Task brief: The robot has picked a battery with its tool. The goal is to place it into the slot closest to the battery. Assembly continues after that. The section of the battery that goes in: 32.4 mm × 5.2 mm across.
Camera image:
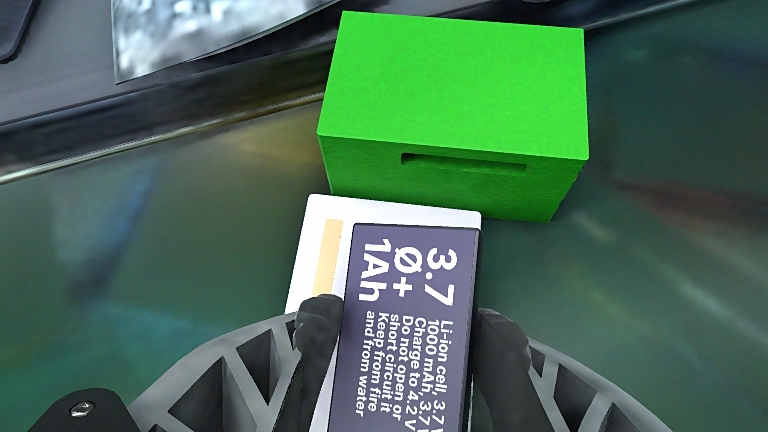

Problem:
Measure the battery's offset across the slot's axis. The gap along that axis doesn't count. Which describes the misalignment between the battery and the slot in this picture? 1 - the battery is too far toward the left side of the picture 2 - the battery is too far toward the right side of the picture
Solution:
1
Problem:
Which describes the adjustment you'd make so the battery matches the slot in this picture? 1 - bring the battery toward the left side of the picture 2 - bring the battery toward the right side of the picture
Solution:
2
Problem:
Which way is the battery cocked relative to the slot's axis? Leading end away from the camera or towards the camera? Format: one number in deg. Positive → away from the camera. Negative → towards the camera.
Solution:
-15
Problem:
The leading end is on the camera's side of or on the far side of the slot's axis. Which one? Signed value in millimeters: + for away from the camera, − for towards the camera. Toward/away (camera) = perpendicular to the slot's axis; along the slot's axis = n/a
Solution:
-4.1
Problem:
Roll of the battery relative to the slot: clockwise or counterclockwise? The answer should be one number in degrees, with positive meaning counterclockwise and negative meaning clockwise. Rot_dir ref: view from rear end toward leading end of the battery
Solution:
+21
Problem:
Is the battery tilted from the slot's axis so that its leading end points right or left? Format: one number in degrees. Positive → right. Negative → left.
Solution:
0
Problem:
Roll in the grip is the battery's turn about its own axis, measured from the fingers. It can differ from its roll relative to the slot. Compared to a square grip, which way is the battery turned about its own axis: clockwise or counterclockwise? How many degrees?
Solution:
counterclockwise, 24°
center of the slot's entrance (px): (464, 164)
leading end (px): (416, 226)
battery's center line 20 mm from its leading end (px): (407, 310)
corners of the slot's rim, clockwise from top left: (400, 152), (532, 164), (526, 176), (400, 164)
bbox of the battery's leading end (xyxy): [351, 221, 485, 231]
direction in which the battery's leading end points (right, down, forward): [0.11, -0.98, 0.16]
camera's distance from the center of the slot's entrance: 14.0 cm
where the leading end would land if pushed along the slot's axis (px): (424, 153)
